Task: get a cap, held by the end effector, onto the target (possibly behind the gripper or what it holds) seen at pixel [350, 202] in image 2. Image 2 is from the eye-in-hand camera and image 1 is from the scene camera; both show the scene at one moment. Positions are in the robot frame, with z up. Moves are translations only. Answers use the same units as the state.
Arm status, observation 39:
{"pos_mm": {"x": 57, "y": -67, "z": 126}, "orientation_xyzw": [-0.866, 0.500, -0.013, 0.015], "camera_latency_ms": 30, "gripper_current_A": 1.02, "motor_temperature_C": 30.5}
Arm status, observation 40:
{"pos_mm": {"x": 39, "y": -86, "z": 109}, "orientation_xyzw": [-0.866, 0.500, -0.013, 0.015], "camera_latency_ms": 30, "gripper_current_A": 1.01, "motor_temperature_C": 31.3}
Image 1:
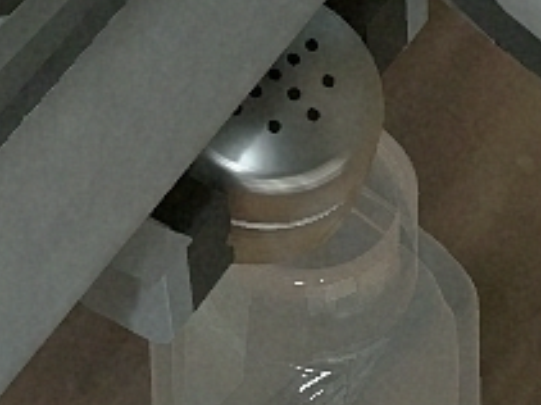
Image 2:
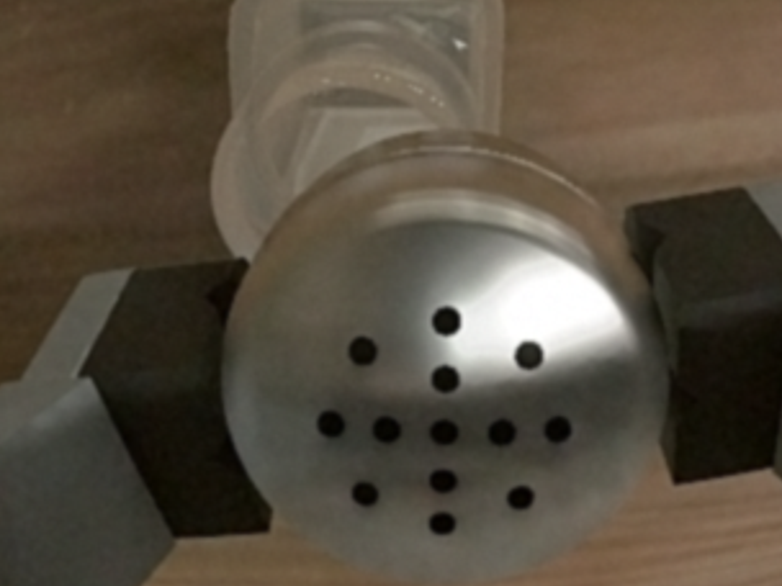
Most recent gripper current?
1.01 A

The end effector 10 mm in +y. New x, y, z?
{"x": 39, "y": -76, "z": 109}
